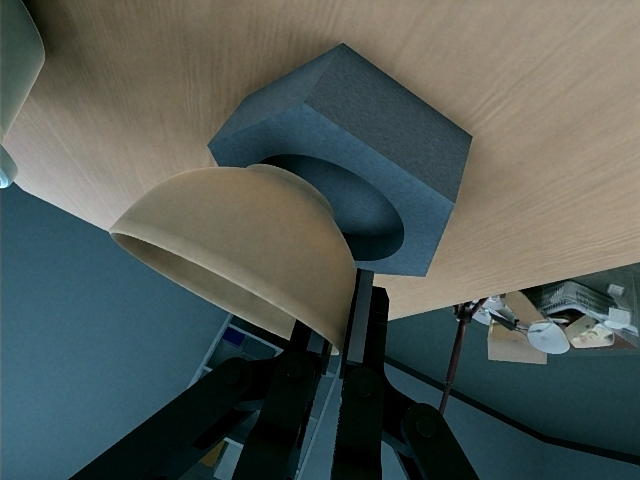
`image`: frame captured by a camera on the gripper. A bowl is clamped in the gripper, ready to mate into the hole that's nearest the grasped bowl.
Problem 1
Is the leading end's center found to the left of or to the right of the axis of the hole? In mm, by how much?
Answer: left, 18.9 mm
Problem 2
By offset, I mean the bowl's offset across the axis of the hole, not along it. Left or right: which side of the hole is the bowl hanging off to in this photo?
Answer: left
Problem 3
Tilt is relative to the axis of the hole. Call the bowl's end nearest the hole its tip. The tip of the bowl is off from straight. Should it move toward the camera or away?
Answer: away
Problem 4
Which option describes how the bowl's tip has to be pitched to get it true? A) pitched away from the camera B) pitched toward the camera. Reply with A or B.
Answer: A
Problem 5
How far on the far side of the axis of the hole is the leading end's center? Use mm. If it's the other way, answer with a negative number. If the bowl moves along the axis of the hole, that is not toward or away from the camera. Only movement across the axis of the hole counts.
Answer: -6.8
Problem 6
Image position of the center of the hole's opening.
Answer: (323, 216)
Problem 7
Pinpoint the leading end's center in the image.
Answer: (288, 200)
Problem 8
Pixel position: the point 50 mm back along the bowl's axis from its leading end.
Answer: (233, 294)
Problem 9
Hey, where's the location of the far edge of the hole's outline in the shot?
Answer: (304, 244)
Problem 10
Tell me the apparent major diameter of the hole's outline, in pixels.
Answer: 166 px
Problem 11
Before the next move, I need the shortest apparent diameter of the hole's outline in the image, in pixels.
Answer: 86 px
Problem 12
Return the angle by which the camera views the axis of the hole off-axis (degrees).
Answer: 60°
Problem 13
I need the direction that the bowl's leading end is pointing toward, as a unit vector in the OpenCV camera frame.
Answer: [0.41, -0.82, 0.38]
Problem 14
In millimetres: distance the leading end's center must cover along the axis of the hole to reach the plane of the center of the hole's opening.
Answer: 5.2 mm
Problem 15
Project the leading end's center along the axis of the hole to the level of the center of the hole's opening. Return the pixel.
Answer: (292, 192)
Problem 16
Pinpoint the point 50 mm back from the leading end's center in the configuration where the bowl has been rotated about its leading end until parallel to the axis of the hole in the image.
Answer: (234, 294)
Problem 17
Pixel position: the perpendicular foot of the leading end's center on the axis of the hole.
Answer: (319, 224)
